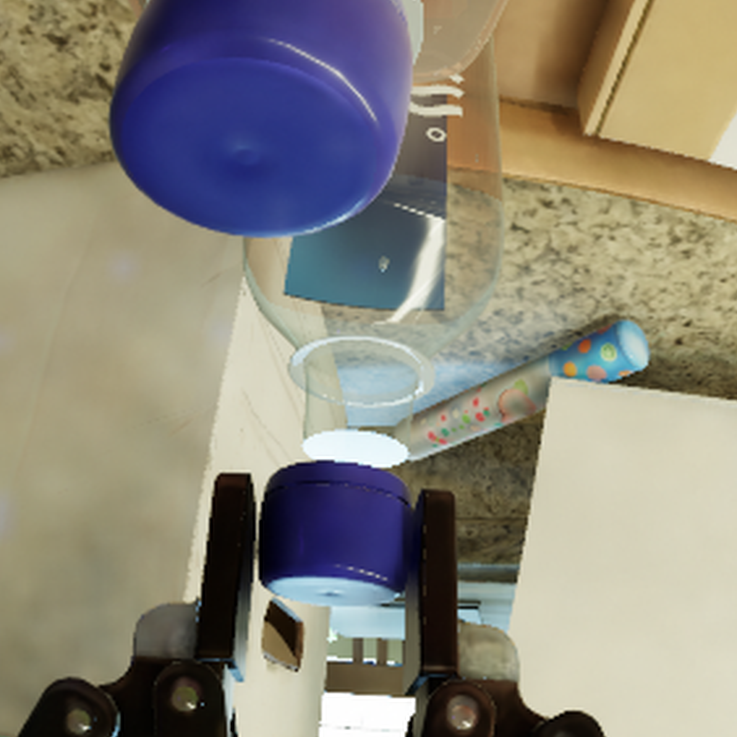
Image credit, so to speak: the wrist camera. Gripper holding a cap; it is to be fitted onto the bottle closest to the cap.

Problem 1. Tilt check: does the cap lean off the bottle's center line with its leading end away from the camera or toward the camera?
Away
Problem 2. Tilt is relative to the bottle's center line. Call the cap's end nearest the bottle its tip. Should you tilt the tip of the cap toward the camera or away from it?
toward
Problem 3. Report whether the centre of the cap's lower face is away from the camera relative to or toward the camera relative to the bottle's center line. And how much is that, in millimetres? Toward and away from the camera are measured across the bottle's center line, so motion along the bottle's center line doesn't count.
Toward, 3.2 mm
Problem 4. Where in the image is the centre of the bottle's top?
(355, 451)
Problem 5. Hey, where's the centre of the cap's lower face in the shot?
(338, 488)
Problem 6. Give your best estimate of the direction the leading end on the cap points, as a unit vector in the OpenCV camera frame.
[0.05, -0.93, 0.37]
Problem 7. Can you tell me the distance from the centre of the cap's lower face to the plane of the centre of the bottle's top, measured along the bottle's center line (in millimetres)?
9.7 mm
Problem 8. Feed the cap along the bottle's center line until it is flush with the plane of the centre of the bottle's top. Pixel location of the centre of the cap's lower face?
(342, 444)
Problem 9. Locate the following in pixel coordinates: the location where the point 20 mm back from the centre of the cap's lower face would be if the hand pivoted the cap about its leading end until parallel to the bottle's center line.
(331, 584)
